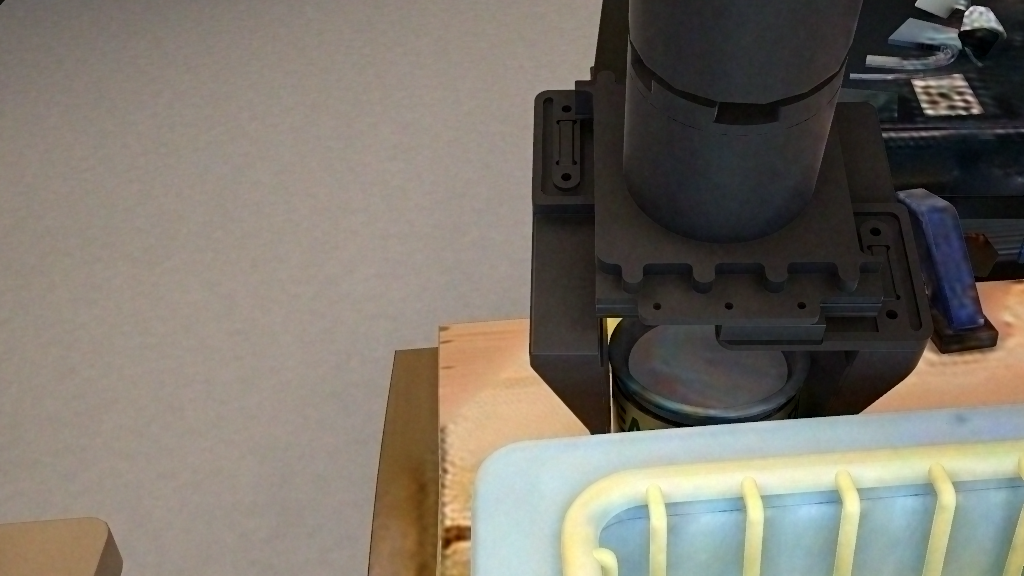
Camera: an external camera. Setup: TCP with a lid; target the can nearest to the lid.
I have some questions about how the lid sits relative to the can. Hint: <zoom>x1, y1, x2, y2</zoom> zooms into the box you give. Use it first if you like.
<zoom>580, 220, 910, 550</zoom>
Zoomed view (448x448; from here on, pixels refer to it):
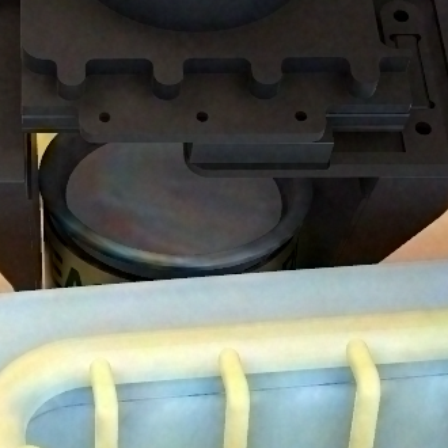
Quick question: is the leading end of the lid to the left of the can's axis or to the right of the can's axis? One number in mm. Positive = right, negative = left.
+1
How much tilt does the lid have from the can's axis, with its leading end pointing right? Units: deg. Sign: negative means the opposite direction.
-1
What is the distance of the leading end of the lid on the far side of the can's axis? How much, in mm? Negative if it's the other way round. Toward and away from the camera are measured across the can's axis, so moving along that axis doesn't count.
-4
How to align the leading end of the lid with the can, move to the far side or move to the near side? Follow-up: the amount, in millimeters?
far side, 4 mm
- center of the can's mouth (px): (170, 198)
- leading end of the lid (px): (172, 202)
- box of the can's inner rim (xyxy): [48, 126, 295, 281]
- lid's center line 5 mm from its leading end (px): (173, 186)
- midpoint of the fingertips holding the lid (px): (163, 315)
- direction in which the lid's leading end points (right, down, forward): [0.05, 0.81, 0.58]
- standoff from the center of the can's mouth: 2 mm
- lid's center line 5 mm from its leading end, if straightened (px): (173, 186)
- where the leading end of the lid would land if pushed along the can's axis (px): (172, 209)
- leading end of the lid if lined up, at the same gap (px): (170, 191)
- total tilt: 1 degree
